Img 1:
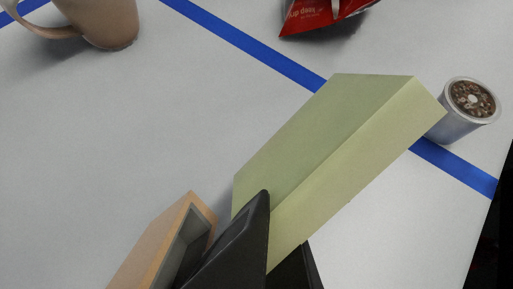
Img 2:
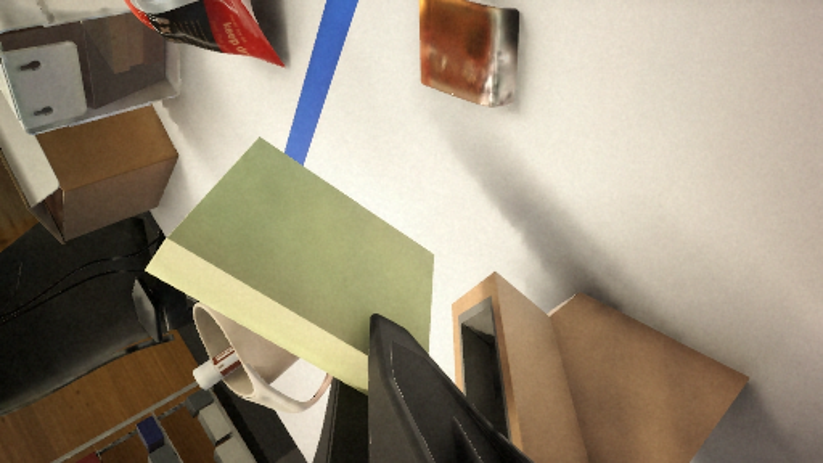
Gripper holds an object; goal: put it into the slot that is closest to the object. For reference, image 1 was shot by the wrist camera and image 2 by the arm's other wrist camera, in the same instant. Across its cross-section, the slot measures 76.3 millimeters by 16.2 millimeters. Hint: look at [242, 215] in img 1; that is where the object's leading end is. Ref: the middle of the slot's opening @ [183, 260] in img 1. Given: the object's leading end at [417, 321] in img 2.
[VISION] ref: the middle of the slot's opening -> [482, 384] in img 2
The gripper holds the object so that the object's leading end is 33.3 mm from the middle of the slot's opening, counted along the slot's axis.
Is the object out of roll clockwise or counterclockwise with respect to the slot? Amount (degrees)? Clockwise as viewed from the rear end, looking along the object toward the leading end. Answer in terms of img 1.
Counterclockwise, 1°
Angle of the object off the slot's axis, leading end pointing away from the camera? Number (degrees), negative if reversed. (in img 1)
-2
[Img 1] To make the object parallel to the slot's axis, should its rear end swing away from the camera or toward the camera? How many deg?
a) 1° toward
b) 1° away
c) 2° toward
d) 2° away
c
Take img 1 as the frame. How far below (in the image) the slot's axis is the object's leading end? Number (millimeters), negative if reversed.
-0.3
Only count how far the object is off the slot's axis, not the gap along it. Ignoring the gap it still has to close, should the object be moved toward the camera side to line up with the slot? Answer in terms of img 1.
Yes
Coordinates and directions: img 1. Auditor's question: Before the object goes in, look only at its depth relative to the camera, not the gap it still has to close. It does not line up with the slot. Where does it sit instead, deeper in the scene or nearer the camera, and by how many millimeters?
Deeper in the scene, 5.4 mm
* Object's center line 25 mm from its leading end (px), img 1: [283, 177]
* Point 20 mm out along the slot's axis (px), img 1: [216, 235]
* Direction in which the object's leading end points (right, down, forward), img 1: [-0.72, 0.68, 0.13]
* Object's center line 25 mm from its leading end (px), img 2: [359, 280]
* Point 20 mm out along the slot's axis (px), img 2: [442, 355]
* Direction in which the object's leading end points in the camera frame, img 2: [0.77, 0.58, 0.26]
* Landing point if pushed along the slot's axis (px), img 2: [484, 370]
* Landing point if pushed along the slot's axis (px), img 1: [189, 256]
